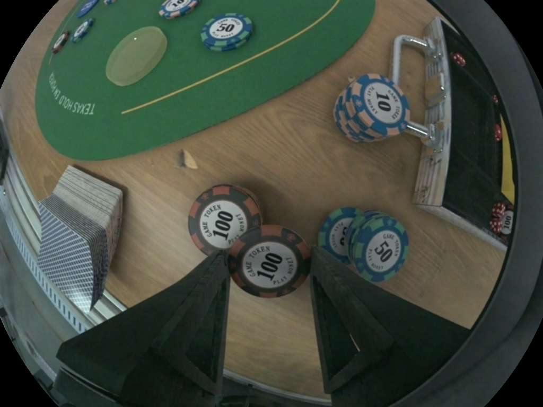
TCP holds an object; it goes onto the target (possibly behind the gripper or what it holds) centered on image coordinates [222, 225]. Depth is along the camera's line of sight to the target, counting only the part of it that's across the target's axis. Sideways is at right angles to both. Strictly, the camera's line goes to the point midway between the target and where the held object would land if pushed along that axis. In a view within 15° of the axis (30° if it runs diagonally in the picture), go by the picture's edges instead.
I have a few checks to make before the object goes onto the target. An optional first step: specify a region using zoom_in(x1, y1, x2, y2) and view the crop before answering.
zoom_in(120, 110, 410, 400)
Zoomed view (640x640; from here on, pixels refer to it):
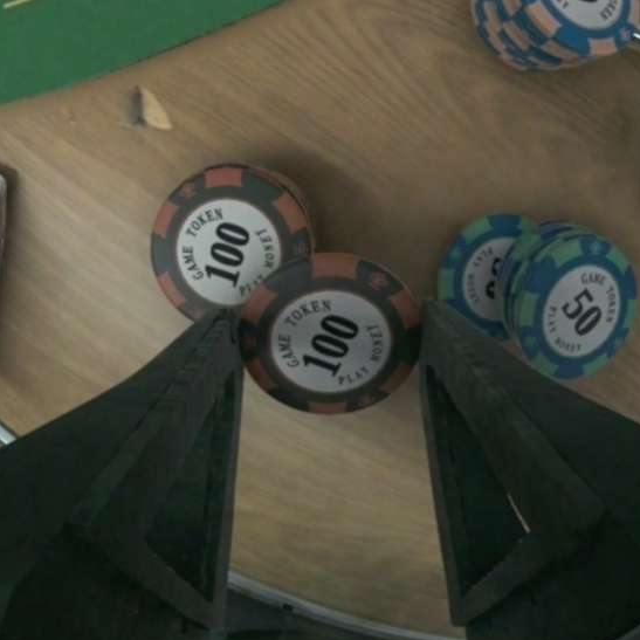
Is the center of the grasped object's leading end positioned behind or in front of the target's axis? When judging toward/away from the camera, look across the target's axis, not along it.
behind
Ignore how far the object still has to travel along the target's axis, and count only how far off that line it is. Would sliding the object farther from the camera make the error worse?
Yes
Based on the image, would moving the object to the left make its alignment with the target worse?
No
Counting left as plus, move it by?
29.0 mm
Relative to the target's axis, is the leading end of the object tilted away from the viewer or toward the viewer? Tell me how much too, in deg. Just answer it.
toward, 9 deg
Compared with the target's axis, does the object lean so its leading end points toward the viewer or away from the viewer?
toward
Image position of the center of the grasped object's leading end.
[330, 337]
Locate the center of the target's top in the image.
[227, 253]
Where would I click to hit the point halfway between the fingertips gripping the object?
[330, 329]
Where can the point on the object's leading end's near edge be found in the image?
[371, 259]
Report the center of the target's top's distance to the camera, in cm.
10.6 cm
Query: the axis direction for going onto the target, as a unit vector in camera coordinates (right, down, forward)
[-0.02, -0.06, 1.00]
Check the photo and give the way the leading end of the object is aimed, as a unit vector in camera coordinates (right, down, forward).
[-0.03, -0.23, 0.97]
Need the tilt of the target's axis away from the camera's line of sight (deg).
16 deg
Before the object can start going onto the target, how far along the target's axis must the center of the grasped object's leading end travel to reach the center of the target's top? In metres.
0.0095 m
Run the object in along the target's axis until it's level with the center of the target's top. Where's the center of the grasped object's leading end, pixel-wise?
[330, 323]
